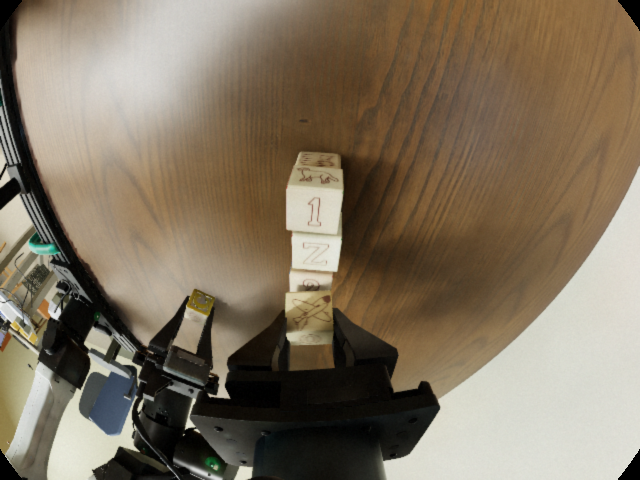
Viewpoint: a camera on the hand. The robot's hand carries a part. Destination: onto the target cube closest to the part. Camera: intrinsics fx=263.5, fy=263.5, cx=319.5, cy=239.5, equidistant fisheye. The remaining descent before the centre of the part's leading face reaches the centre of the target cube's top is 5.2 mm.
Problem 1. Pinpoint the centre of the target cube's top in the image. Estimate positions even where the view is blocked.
[310, 289]

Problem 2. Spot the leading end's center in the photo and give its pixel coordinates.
[309, 299]

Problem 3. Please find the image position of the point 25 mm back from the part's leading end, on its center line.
[310, 332]

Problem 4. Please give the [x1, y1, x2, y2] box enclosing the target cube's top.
[289, 273, 333, 302]

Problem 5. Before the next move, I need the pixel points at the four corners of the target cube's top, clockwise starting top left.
[289, 273], [333, 277], [329, 302], [289, 299]

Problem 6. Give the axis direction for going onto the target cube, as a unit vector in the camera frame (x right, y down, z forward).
[0.06, -0.65, 0.76]

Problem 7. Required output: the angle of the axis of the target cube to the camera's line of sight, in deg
51.2°

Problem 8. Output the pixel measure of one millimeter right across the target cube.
1.4

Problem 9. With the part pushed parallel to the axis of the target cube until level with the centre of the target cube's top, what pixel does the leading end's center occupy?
[309, 294]

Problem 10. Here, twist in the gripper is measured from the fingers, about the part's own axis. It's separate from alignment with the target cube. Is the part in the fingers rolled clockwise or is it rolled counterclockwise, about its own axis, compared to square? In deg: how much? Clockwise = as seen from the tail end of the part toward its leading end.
Counterclockwise, 0.8°

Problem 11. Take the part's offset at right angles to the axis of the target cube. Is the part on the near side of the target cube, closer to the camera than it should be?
No

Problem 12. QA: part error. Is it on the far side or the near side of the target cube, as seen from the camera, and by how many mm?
Far side, 6.2 mm

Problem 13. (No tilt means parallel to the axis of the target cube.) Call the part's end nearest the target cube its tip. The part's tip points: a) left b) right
a

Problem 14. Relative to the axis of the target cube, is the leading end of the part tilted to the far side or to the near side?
Near side

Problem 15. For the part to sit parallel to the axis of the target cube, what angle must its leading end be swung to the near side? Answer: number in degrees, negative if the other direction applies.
-9.6
